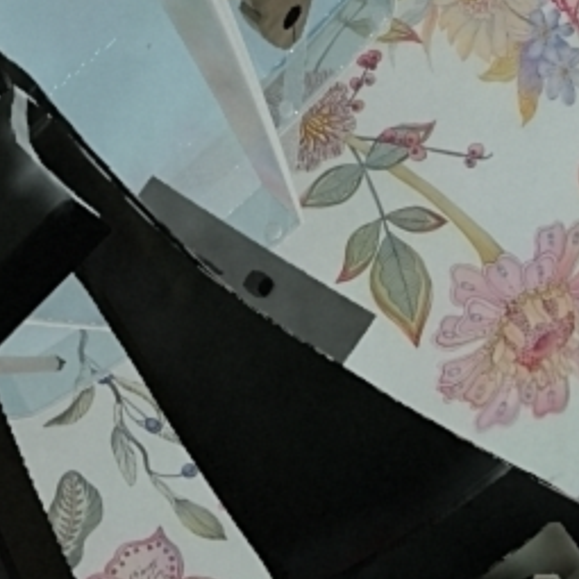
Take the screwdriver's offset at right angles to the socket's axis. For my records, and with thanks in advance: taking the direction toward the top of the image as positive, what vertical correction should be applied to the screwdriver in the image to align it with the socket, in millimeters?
-4.9 mm
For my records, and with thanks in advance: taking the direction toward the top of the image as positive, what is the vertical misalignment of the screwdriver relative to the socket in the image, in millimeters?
+4.9 mm
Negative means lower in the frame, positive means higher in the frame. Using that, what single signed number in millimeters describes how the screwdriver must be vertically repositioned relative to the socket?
-4.9 mm
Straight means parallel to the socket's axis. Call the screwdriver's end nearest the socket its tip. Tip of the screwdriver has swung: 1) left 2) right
2
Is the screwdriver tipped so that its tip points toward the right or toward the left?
Its tip points toward the right.
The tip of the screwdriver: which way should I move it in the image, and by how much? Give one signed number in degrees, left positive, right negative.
9°
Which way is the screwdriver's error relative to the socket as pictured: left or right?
Left
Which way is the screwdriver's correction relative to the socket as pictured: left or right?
Right
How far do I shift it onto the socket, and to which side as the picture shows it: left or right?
8.0 mm to the right
